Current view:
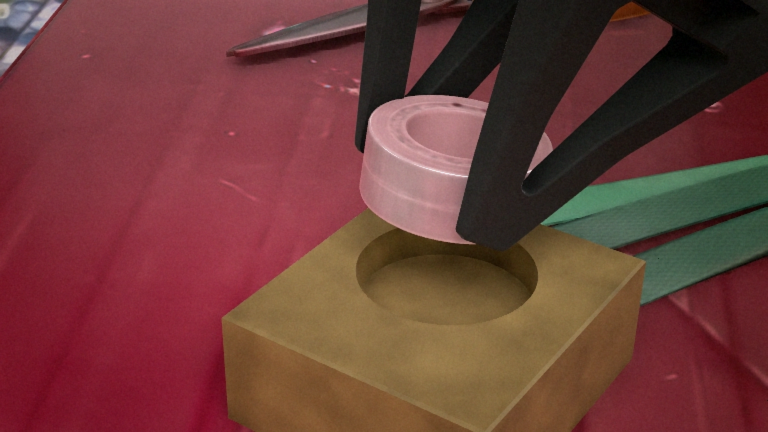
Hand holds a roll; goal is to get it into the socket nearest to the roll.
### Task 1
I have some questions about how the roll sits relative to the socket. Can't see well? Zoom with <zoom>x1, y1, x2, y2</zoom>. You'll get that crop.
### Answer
<zoom>290, 90, 590, 390</zoom>
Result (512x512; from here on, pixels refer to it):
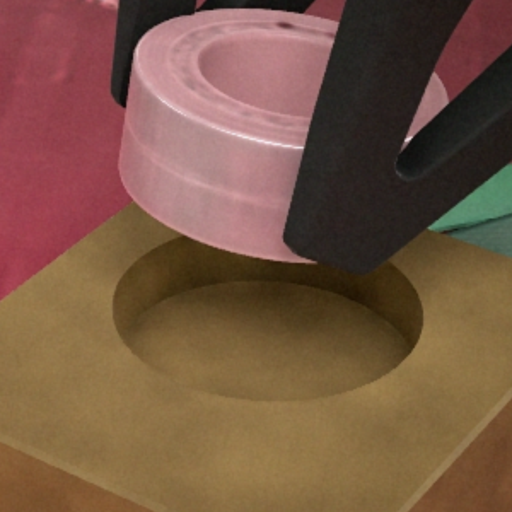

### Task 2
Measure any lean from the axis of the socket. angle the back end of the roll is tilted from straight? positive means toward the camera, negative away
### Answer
-4°

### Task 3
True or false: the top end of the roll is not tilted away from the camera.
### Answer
False

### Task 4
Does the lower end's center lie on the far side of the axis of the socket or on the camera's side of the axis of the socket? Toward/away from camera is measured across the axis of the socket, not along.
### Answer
Far side

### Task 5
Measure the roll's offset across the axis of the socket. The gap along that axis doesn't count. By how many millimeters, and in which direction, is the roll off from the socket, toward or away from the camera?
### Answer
4 mm away from the camera

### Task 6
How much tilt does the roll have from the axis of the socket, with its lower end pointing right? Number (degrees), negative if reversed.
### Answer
-7

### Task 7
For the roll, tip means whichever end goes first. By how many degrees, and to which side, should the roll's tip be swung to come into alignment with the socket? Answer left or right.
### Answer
7 degrees, right
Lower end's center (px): (271, 184)
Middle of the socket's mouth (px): (267, 307)
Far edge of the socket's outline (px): (271, 224)
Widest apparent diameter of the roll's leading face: 310 px
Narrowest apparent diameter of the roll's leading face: 143 px
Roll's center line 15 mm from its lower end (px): (289, 84)
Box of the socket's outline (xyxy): [113, 224, 423, 400]
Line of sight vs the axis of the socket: 55°
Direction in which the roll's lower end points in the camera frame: [-0.13, 0.87, 0.48]
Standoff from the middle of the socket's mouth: 17 mm
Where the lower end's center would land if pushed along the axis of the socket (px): (266, 291)
